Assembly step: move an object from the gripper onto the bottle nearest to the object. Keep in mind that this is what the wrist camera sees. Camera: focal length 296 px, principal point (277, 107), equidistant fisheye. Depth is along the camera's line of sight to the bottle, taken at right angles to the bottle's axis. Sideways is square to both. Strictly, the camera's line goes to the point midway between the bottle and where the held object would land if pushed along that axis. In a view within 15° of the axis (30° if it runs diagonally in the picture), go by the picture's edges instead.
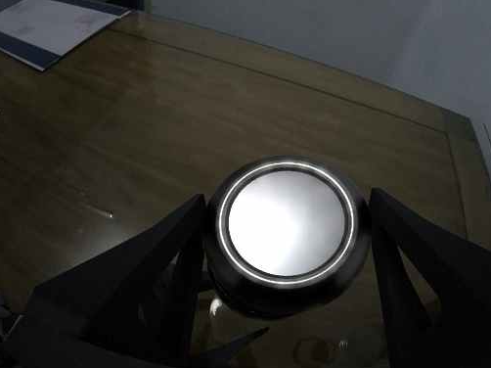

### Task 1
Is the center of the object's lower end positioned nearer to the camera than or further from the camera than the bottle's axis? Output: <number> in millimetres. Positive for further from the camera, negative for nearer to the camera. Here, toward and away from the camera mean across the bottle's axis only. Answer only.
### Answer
+0.3
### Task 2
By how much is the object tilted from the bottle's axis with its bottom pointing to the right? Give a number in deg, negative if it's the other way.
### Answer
+10
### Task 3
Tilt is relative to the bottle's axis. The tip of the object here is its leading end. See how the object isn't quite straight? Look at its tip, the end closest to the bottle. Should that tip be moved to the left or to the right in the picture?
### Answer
Left
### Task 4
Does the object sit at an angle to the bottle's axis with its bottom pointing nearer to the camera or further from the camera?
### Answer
further
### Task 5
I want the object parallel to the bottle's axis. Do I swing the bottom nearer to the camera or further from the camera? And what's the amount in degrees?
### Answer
nearer, 10°
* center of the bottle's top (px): (270, 257)
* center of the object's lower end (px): (287, 231)
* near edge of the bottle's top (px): (239, 310)
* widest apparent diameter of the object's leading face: 165 px
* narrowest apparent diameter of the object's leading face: 150 px
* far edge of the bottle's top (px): (296, 211)
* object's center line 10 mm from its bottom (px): (286, 221)
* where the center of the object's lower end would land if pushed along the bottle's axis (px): (272, 257)
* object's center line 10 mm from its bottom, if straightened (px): (293, 220)
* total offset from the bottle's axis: 0.6 mm
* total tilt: 14°
